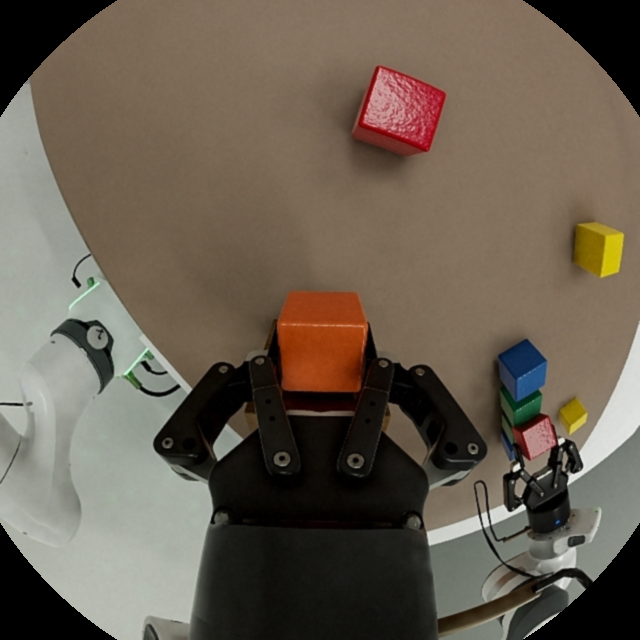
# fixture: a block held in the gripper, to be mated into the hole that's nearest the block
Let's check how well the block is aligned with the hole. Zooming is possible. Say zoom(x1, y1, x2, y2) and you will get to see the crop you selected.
zoom(260, 290, 410, 440)
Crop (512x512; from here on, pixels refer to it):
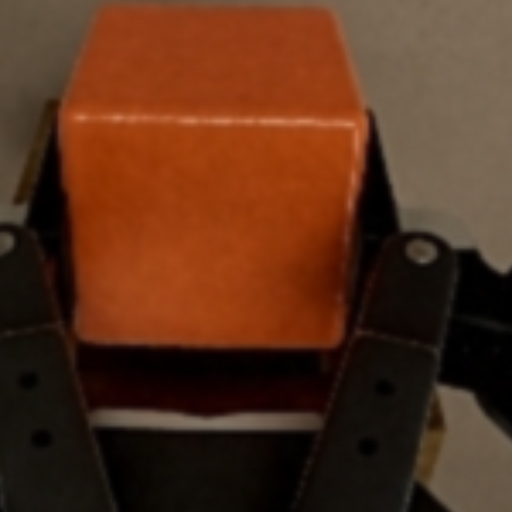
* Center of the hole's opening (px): [198, 285]
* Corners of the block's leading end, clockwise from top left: [107, 203], [319, 208], [341, 352], [77, 347]
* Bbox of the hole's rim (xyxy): [61, 210, 330, 376]
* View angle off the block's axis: 52°
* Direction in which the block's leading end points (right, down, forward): [-0.01, 0.89, 0.45]
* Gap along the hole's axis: 5.9 mm
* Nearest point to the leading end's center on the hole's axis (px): [199, 264]
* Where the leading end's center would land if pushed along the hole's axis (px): [211, 292]
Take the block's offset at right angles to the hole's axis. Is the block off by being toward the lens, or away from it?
Toward the lens, 2.2 mm.
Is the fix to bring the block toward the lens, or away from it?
Away from the lens, 2.2 mm.
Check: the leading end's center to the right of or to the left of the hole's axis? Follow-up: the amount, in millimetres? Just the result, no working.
Right, 2.6 mm
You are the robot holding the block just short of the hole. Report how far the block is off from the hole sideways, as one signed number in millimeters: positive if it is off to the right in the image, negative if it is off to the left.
+2.6 mm
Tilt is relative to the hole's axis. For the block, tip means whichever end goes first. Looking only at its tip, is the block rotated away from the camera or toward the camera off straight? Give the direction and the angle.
Toward the camera, 4°
